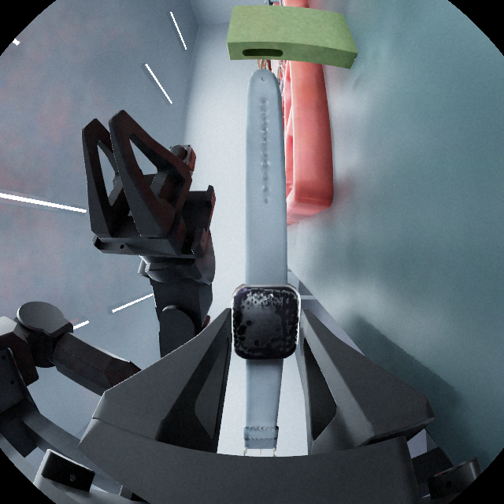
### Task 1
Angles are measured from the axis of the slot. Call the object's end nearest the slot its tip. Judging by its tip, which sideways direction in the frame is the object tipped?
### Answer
Left
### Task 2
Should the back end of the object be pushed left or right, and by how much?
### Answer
Left, 2°
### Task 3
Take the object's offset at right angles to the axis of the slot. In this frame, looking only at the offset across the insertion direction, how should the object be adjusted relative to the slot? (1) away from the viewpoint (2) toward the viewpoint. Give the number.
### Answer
2
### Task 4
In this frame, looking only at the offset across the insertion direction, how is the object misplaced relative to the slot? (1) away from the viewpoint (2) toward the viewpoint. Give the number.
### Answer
1
